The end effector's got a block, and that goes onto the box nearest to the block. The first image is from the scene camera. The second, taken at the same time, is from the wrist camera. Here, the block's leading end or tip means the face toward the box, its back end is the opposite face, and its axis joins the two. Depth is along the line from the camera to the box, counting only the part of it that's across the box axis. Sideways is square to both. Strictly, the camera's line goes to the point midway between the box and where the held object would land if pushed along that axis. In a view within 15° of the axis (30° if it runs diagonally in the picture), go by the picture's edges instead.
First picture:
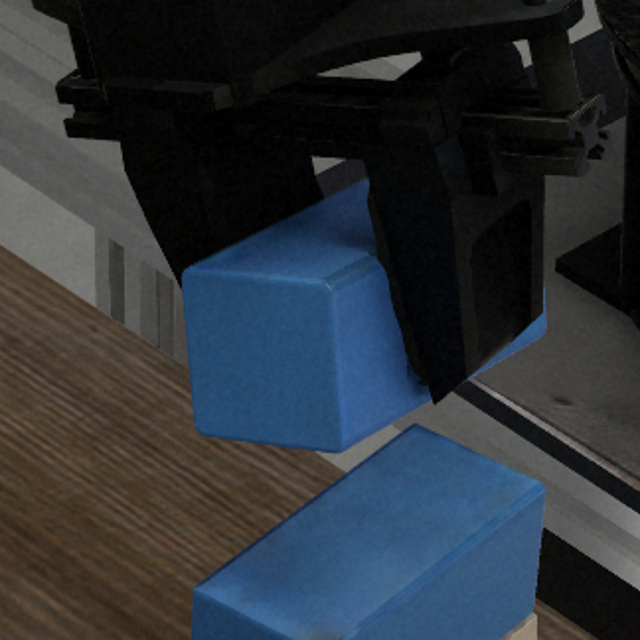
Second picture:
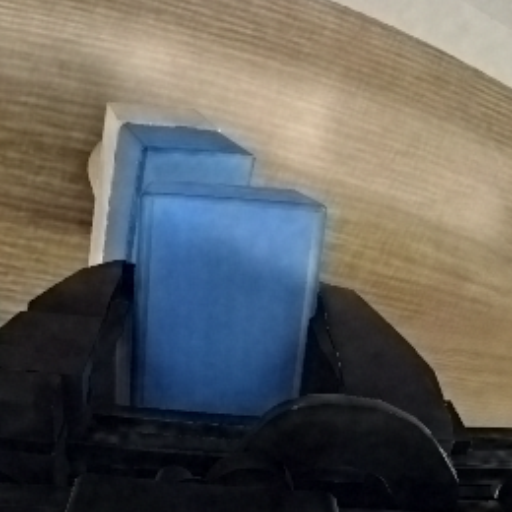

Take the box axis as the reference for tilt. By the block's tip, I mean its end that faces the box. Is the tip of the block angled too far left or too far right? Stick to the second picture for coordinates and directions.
Too far right
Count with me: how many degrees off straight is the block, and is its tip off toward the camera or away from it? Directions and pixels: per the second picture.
18 degrees, away from the camera.
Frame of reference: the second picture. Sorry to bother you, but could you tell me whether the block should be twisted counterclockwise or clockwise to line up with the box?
Clockwise
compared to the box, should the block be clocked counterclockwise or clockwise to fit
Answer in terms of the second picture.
clockwise
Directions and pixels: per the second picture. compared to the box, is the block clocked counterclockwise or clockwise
counterclockwise
